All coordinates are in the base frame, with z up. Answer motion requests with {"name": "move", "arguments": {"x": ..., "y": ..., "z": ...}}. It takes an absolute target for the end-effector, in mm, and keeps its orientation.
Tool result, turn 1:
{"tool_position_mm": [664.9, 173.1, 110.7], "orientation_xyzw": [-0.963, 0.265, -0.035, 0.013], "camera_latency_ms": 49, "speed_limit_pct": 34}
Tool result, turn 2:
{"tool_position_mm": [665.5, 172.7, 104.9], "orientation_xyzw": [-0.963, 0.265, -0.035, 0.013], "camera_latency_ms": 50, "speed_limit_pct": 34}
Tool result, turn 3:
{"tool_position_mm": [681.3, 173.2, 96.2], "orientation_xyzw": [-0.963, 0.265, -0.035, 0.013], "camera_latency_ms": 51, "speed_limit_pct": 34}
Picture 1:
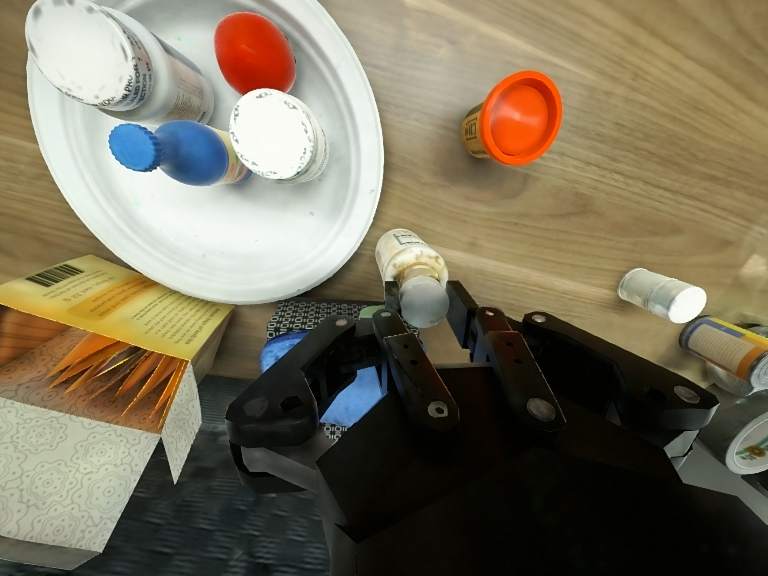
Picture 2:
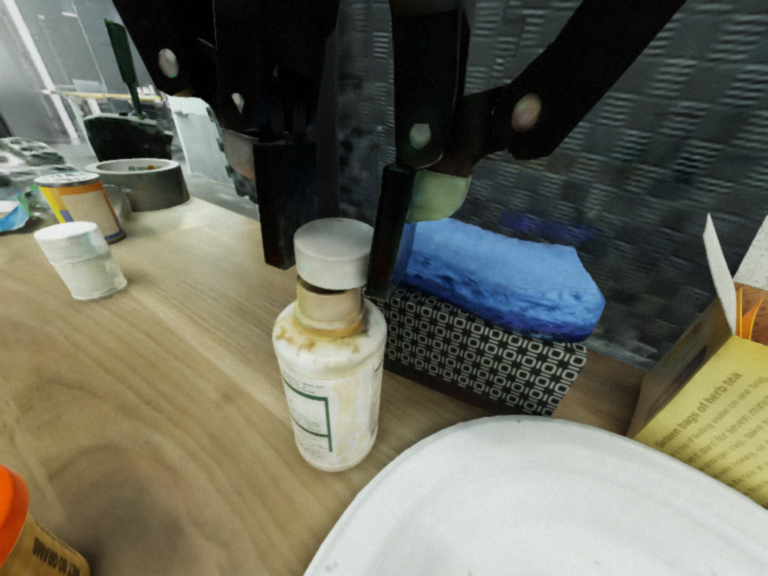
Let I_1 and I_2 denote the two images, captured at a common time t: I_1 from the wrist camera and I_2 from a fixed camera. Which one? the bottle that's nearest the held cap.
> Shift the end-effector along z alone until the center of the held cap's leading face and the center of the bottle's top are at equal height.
{"name": "move", "arguments": {"x": 681.3, "y": 173.2, "z": 91.9}}
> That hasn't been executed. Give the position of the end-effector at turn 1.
[664.9, 173.1, 110.7]
